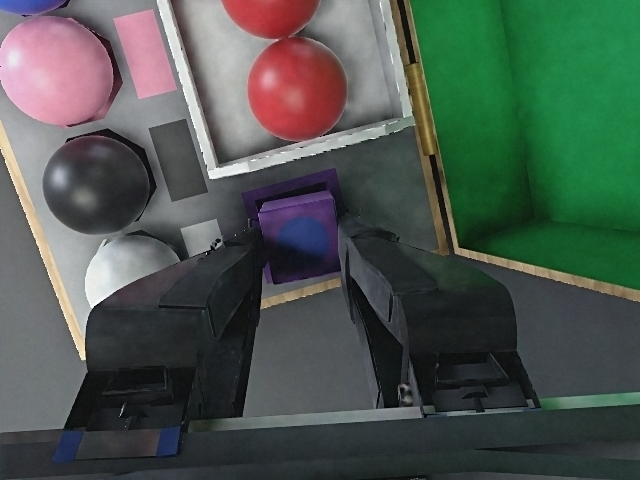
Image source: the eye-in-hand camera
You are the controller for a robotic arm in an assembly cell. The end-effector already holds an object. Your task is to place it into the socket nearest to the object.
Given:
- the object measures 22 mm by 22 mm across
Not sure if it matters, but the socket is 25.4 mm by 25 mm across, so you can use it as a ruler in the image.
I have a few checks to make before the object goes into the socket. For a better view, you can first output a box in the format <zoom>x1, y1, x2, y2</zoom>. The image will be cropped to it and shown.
<zoom>230, 130, 390, 290</zoom>
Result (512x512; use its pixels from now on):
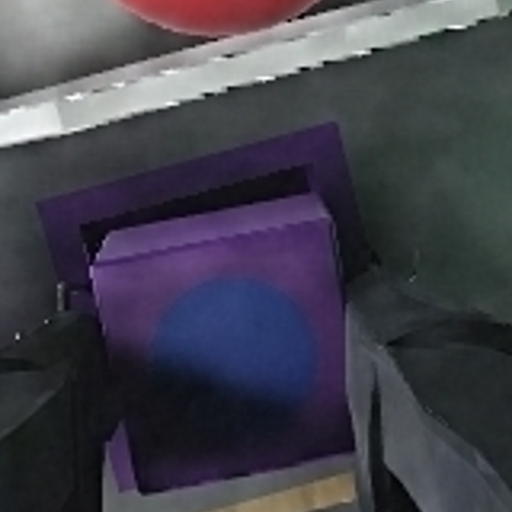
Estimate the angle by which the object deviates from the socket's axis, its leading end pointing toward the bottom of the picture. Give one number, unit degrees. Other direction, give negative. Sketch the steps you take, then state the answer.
Leading end at (232, 316)
20 mm back along its center line: (234, 355)
If it were straight, that would be at (256, 356)
The difference has a component of 1.1 px toward the top of the picture
At about 10.79 px/mm, that's 1.1 / 10.79 = 0.1 mm
Its tail end leans asin(0.1 / 20) = 0° that way
Final answer: 0
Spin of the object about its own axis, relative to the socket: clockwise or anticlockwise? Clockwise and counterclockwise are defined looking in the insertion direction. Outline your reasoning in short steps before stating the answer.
Across its leading end, its midline runs from (126, 337) to (339, 296)
Matched to the socket, that would run from (128, 342) to (338, 291)
So it's rolled about 3° clockwise
Final answer: Clockwise
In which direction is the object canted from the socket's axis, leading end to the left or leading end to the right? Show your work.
Leading end at (232, 316)
20 mm back along its center line: (234, 355)
If it were straight, that would be at (256, 356)
The difference has a component of 22.0 px to the left
At about 10.96 px/mm, that's 22.0 / 10.96 = 2.0 mm
Its tail end leans asin(2.0 / 20) = 6° that way, so its leading end points to the right
Final answer: Right
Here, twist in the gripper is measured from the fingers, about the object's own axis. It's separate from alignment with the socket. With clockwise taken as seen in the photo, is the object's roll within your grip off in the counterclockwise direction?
Yes
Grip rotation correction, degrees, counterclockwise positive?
-8°
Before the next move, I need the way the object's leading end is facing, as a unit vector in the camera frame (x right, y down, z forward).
[-0.04, -0.19, 0.98]
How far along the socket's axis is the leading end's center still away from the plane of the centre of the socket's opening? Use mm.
Hard to tell when looking along the axis: roughly 0 to 20 mm. A look from the side would settle it.
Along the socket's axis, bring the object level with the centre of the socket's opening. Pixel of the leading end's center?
(228, 308)
